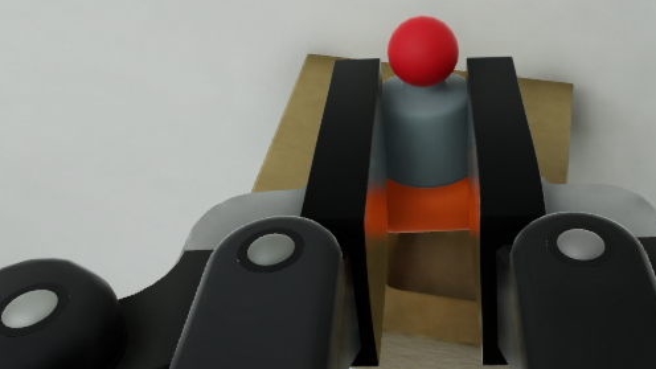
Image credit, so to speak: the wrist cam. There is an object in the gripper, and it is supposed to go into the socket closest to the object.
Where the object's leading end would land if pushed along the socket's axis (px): [429, 248]
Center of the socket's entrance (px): [450, 234]
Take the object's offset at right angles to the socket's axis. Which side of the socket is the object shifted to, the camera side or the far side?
The camera side, 3 mm.
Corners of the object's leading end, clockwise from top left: [382, 171], [472, 167], [481, 235], [378, 240]
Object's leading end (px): [428, 201]
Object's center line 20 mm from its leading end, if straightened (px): [426, 118]
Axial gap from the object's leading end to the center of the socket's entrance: 15 mm
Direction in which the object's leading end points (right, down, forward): [0.04, 0.83, 0.55]
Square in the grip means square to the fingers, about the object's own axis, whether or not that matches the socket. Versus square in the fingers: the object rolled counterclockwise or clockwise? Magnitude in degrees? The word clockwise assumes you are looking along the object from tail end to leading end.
Counterclockwise, 1°
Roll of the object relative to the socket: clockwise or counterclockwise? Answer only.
Counterclockwise
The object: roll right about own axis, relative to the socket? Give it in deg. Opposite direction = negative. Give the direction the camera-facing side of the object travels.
12
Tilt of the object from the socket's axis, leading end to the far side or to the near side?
Near side
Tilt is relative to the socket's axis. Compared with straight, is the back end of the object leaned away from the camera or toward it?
Away from the camera
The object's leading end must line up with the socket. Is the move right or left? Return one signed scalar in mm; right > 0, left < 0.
4
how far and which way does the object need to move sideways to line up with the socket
4 mm right
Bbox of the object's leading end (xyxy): [378, 167, 481, 240]
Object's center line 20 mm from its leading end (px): [423, 90]
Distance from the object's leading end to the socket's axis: 5 mm
